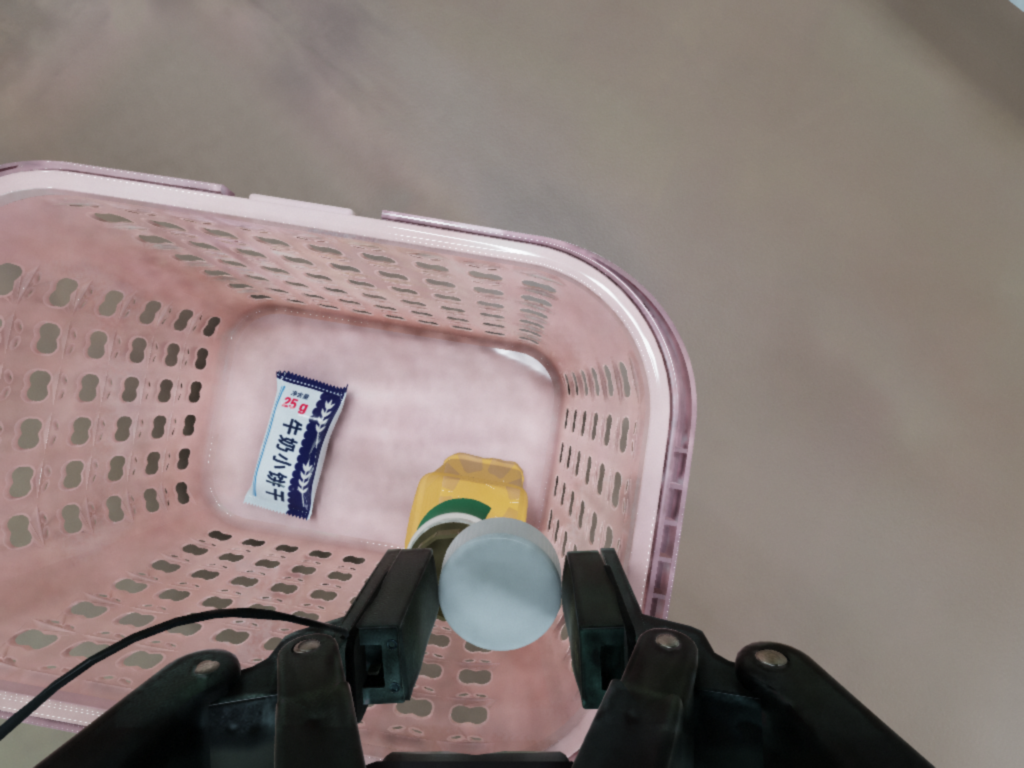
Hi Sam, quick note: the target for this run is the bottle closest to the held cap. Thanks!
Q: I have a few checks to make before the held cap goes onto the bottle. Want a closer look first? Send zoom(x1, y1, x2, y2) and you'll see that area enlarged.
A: zoom(370, 380, 670, 680)
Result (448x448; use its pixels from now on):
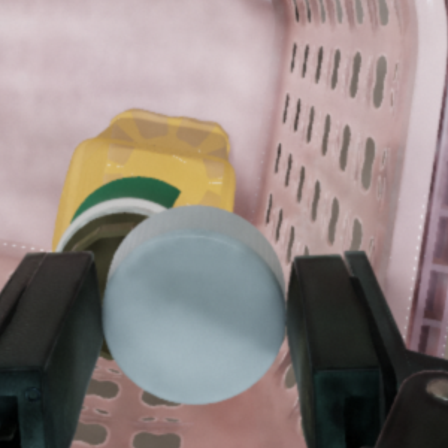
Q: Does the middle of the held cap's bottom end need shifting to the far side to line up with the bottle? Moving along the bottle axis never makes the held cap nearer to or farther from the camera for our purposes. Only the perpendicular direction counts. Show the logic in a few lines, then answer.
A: Leading end at (196, 289), bottle at (120, 295)
Gap along the axis ≈ 26.6 mm
Pushed straight on, it lands at (199, 253)
Its miss has a component of 60.1 px to the near side
Scale that way ≈ 3.96 px/mm
Offset = 60.1 / 3.96 = 15.2 mm
So: yes
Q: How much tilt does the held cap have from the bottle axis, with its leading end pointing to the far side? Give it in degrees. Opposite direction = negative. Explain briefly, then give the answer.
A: If it were straight, the held cap would be seen about 19° from end-on
It's seen about 28° from end-on
Its back end leans 28 - 19 = 9° to the far side, so its leading end points to the near side
So: -9
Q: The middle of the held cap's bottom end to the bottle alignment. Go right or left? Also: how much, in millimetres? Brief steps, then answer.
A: Leading end at (196, 289), bottle at (120, 295)
Gap along the axis ≈ 26.6 mm
Pushed straight on, it lands at (199, 253)
Its miss has a component of 66.8 px right
Scale that way ≈ 3.93 px/mm
Offset = 66.8 / 3.93 = 17.0 mm
So: 17.0 mm left
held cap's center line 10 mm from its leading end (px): (194, 313)
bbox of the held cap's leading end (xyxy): [107, 204, 284, 372]
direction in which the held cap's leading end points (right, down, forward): [0.02, -0.12, 0.99]
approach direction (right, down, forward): [0.01, 0.03, 1.00]
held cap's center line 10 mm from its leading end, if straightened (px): (194, 306)
